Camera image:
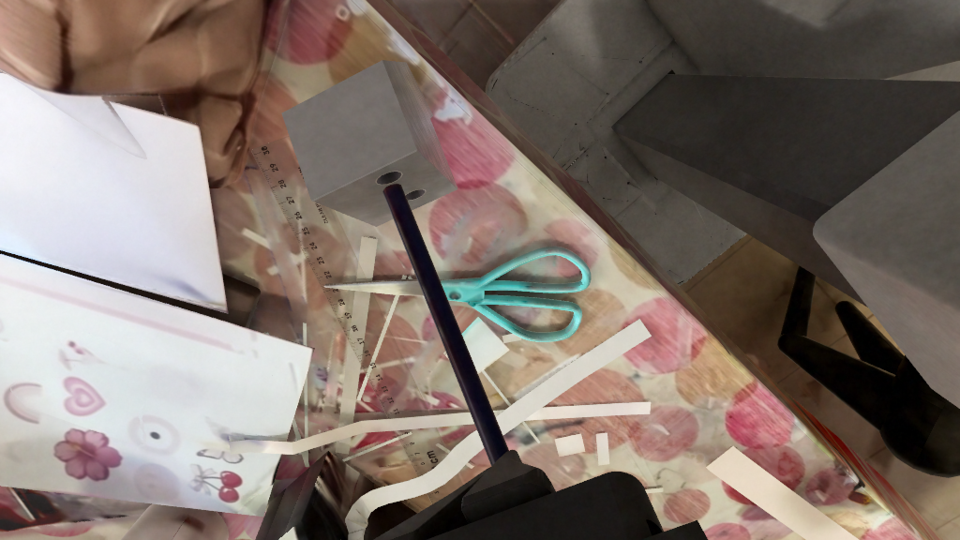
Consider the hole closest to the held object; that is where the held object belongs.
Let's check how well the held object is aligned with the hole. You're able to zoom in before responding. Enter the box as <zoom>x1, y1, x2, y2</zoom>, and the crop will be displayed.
<zoom>330, 150, 440, 260</zoom>
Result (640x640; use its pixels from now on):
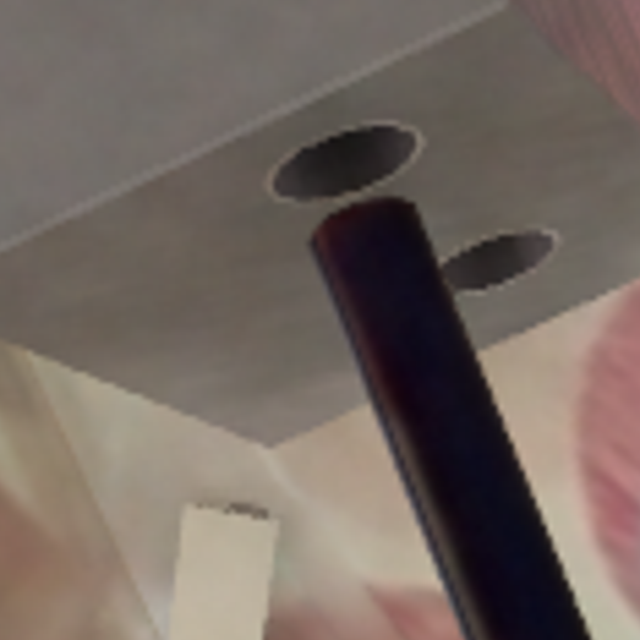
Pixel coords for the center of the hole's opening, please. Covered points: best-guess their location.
(345,164)
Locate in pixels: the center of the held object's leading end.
(360,222)
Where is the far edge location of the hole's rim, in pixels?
(355,192)
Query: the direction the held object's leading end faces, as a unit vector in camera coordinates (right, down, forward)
[-0.38, -0.90, 0.18]
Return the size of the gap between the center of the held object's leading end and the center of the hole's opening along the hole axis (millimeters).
5.8 mm
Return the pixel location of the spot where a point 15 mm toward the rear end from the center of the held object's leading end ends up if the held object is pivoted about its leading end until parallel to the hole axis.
(431,412)
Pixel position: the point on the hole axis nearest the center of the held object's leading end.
(372,235)
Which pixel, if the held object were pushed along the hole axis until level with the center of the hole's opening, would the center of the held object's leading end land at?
(333,149)
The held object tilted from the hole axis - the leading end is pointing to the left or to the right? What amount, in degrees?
Left, 1.4 degrees
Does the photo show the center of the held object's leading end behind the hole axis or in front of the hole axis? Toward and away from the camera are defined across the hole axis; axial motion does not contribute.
In front
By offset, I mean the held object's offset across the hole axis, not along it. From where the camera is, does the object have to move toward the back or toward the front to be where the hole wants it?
back
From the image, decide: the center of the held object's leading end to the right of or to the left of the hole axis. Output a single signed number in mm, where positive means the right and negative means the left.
-0.4
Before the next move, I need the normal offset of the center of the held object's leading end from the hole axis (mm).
3.1 mm
